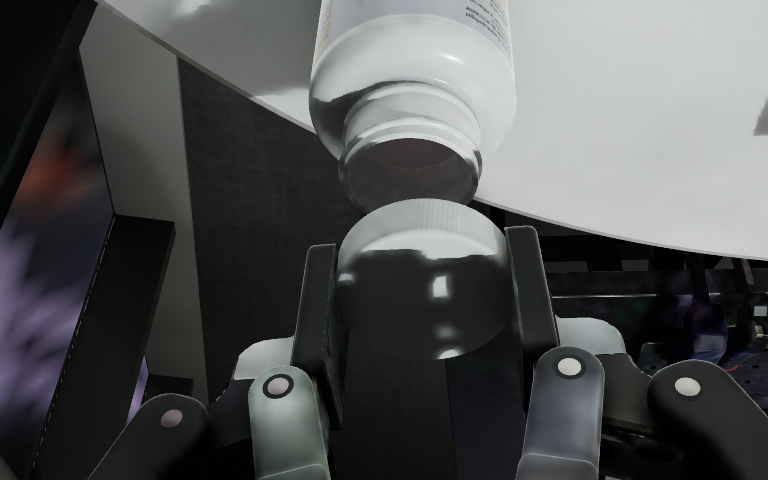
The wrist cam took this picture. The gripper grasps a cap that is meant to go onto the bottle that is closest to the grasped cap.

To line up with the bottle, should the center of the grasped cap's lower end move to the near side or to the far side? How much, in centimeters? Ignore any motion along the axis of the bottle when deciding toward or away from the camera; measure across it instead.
0.12 cm to the far side
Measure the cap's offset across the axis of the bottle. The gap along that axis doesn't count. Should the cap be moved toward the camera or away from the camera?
away from the camera
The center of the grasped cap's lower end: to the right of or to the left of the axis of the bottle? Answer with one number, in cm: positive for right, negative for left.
0.39
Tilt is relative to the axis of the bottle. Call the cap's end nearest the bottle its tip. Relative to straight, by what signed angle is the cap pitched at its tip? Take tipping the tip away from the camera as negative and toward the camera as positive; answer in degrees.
-12°
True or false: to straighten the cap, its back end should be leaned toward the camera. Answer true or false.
false
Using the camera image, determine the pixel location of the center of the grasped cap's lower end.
[424, 267]
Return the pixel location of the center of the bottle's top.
[410, 183]
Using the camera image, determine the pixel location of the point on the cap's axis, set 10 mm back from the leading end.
[424, 297]
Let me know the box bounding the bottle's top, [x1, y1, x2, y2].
[343, 134, 479, 226]
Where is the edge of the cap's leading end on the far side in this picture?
[423, 327]
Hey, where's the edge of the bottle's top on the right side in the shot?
[479, 184]
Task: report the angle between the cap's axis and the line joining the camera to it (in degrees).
42
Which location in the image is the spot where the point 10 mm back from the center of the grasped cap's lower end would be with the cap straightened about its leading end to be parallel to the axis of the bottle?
[424, 303]
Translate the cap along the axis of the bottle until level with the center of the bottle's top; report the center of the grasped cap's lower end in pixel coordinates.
[425, 180]
